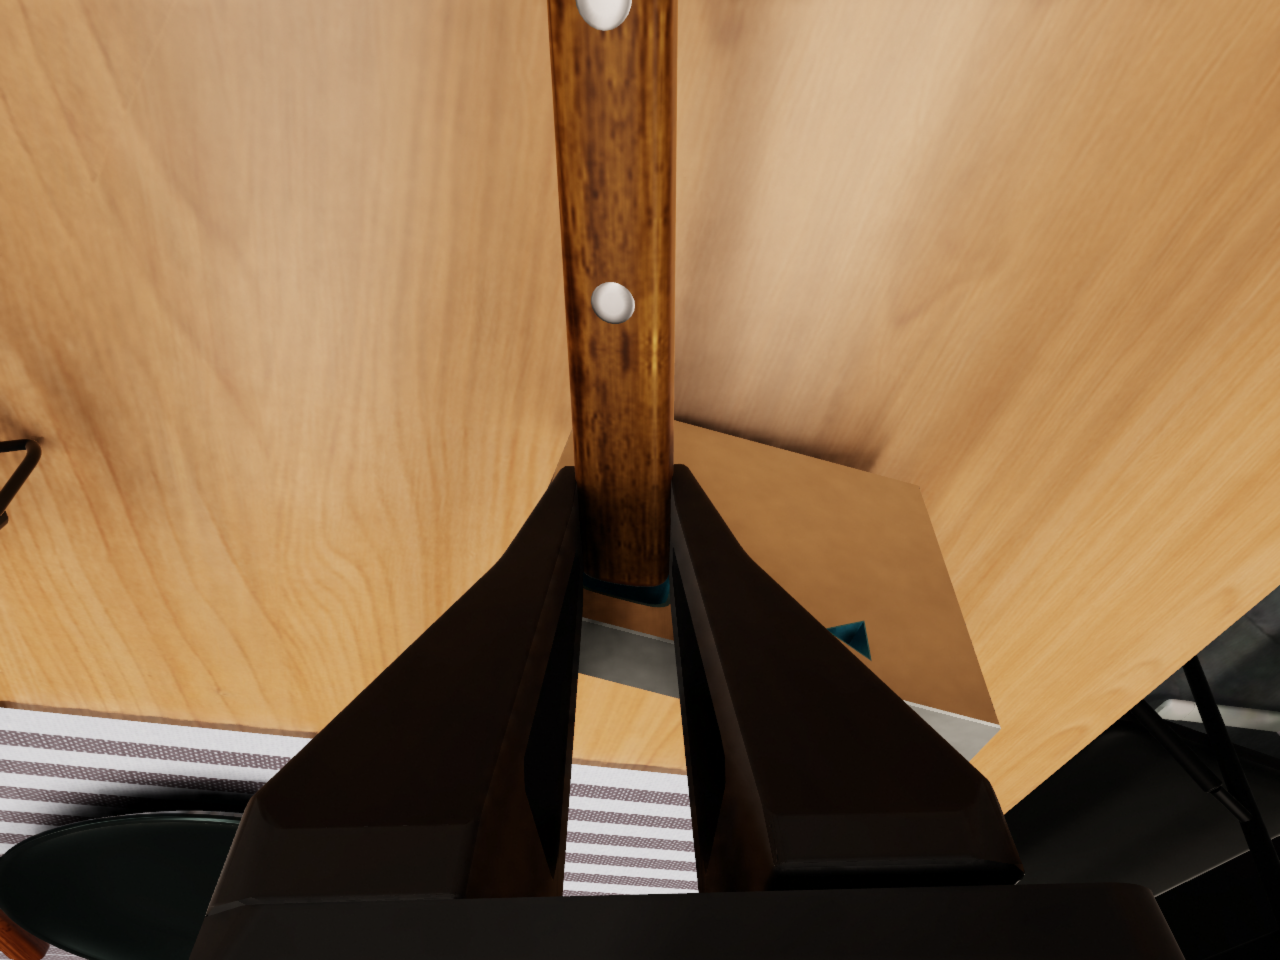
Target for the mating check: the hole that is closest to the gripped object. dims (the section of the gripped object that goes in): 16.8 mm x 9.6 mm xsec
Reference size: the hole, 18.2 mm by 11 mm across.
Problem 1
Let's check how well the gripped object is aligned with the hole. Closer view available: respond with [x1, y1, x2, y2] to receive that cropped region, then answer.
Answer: [440, 310, 840, 710]
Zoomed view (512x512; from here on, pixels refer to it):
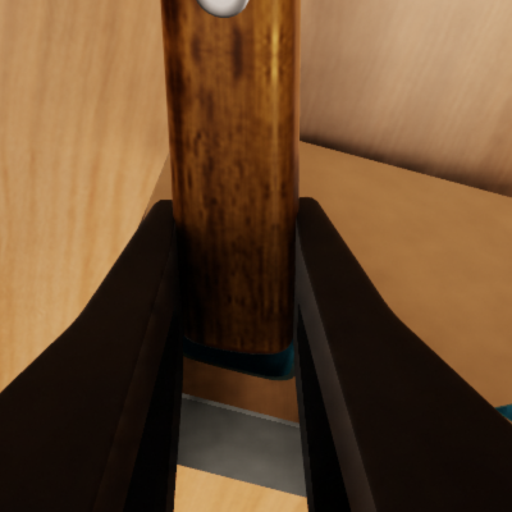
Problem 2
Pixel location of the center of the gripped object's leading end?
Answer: (239, 337)
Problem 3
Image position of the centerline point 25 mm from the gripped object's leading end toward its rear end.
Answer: (236, 205)
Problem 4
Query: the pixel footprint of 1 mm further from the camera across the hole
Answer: 4.6
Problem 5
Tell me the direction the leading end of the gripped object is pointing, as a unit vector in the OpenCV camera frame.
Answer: [0.01, 0.78, 0.62]
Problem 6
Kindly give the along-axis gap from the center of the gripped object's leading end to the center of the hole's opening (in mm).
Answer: 2.7
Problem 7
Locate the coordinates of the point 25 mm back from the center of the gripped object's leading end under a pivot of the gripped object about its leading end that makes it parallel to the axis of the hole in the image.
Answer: (279, 207)
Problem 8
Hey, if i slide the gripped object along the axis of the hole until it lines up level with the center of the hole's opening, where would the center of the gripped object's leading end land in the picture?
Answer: (235, 349)
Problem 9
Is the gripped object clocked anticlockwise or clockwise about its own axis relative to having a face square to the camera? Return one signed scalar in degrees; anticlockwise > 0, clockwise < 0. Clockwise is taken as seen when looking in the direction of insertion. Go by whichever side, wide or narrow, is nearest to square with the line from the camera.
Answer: -13.2
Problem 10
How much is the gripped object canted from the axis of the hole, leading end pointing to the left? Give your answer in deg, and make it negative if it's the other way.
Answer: -12.8
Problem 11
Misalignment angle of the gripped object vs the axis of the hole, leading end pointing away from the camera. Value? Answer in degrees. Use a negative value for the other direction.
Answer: +3.3
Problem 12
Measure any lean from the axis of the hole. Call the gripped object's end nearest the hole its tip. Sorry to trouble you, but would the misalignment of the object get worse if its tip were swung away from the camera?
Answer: Yes
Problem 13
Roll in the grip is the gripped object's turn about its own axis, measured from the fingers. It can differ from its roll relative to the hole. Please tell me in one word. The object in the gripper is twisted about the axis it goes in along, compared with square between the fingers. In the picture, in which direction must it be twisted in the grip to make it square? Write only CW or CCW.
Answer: CCW
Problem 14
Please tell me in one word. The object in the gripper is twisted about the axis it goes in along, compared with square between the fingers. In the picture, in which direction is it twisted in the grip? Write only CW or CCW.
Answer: CW
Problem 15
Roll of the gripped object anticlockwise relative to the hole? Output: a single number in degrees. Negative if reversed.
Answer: -3.4
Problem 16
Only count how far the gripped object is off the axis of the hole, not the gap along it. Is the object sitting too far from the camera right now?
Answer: No
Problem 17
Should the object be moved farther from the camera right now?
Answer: Yes
